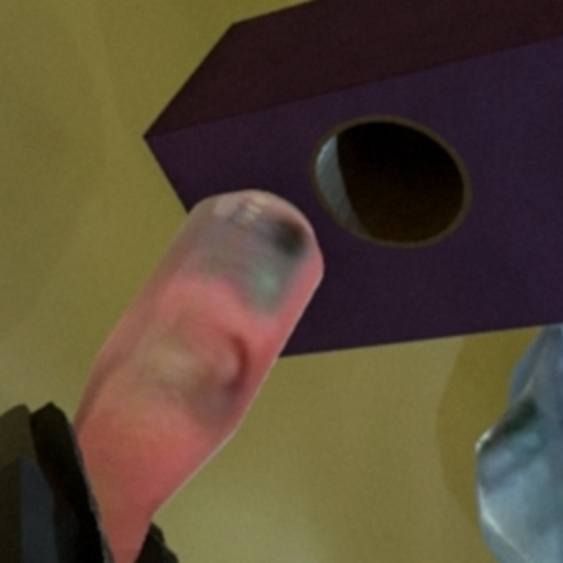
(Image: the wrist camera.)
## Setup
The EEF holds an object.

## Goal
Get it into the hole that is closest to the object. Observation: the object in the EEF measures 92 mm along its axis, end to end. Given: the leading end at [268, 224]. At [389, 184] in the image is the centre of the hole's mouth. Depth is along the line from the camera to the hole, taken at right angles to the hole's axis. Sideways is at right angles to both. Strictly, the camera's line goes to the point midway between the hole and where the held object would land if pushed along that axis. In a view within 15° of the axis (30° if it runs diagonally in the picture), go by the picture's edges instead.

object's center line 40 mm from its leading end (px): [137, 436]
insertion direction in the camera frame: [0.36, -0.47, 0.81]
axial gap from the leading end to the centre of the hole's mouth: 17.1 mm
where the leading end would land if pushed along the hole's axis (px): [306, 160]
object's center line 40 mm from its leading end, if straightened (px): [154, 416]

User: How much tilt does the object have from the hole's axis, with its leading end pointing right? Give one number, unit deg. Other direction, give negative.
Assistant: +1.3

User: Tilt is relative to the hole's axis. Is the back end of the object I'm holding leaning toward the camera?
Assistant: No.

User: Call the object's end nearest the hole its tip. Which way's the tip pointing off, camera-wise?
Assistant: Toward the camera.
